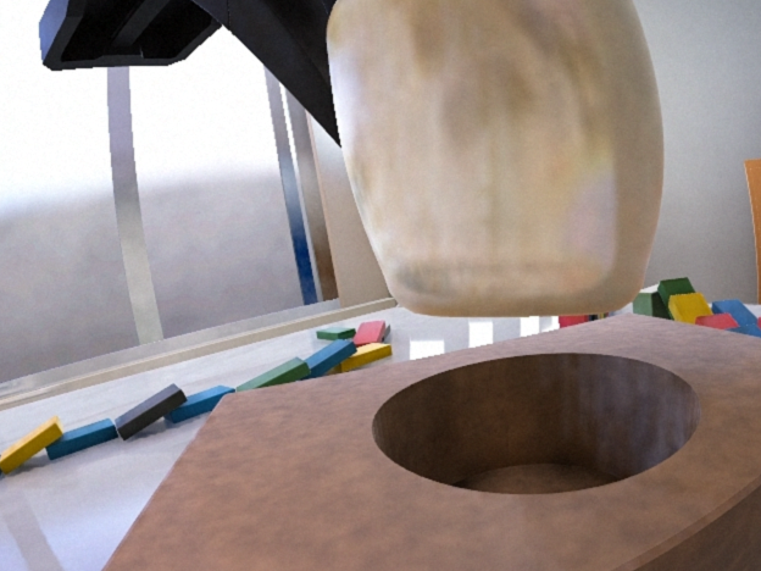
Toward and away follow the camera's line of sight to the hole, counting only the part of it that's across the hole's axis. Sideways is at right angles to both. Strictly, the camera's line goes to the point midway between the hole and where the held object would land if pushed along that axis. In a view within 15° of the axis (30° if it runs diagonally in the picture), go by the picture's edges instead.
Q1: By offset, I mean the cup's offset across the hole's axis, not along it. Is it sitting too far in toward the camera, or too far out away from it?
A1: Too far in toward the camera
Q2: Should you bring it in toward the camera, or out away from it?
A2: Out away from it
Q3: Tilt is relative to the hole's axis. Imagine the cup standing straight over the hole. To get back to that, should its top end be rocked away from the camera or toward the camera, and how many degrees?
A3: Toward the camera, 8 degrees.
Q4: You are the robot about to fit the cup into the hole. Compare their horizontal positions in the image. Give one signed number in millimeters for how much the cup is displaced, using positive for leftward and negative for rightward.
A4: +2.2 mm
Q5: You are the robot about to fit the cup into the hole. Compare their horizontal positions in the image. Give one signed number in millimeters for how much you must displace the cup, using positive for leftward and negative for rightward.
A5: -2.2 mm
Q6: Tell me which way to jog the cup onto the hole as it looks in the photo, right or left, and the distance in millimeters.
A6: Right, 2.2 millimeters
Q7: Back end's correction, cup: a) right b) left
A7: b
